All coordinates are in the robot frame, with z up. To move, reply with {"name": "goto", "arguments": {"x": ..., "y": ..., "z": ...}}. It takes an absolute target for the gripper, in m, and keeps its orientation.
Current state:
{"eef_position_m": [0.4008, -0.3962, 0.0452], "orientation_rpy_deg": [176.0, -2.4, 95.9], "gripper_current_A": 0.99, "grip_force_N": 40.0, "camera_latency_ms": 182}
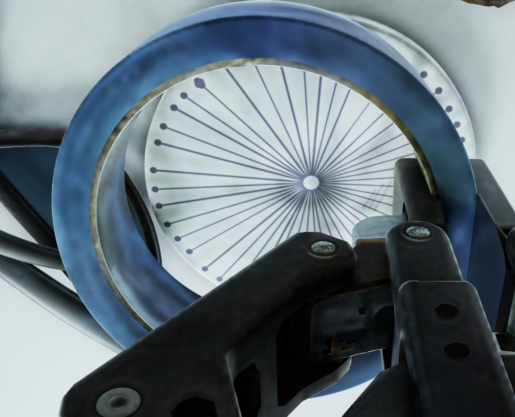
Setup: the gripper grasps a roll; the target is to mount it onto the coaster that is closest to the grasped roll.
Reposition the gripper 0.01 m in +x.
{"name": "goto", "arguments": {"x": 0.4108, "y": -0.3962, "z": 0.0452}}
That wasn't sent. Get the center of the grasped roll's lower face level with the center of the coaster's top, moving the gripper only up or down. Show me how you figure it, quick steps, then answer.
Now at [0.4008, -0.3962, 0.0452]
Move by [0.0000, 0.0000, -0.0327]
x: 0.4008 + 0.0000 = 0.4008
y: -0.3962 + 0.0000 = -0.3962
z: 0.0452 - 0.0327 = 0.0125
Answer: {"name": "goto", "arguments": {"x": 0.4008, "y": -0.3962, "z": 0.0125}}
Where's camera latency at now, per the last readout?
182 ms
